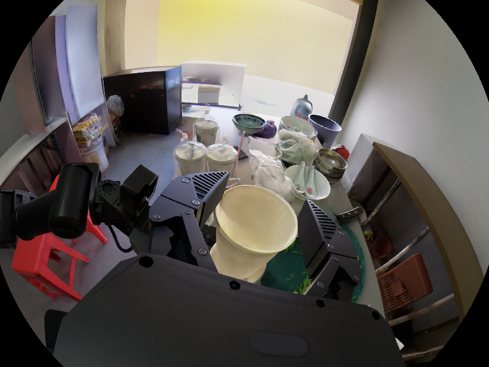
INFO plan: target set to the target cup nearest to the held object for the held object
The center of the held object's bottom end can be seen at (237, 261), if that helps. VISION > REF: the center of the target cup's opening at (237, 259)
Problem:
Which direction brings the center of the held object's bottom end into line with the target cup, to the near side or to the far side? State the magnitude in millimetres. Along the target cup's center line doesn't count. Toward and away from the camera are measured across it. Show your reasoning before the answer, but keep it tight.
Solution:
Lower end at (237, 261), target cup at (237, 259)
Gap along the axis ≈ 3.9 mm
Pushed straight in, it lands at (236, 262)
Its miss has a component of 2.8 px to the near side
Scale that way ≈ 0.67 px/mm
Offset = 2.8 / 0.67 = 4.2 mm
Final answer: far side, 4.2 mm
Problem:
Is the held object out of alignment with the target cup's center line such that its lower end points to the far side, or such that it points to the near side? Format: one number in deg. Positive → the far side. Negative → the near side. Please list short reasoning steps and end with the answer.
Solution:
If it were straight, the held object would be seen about 22° from end-on
It's seen about 28° from end-on
Its tail end leans 28 - 22 = 6° to the far side, so its lower end points to the near side
Final answer: -6
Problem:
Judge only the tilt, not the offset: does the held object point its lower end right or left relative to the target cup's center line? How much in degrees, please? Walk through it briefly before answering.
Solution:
Lower end at (237, 261)
50 mm back along its center line: (245, 242)
If it were straight, that would be at (241, 244)
The difference has a component of 3.2 px right
At about 0.92 px/mm, that's 3.2 / 0.92 = 3.5 mm
Its tail end leans asin(3.5 / 50) = 4° that way, so its lower end points left
Final answer: left, 4°
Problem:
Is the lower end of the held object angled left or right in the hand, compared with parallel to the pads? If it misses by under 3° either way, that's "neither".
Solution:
neither
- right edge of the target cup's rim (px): (264, 266)
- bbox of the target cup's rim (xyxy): [209, 235, 265, 286]
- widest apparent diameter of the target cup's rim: 56 px
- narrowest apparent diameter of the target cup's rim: 50 px
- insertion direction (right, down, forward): [-0.13, 0.72, 0.68]
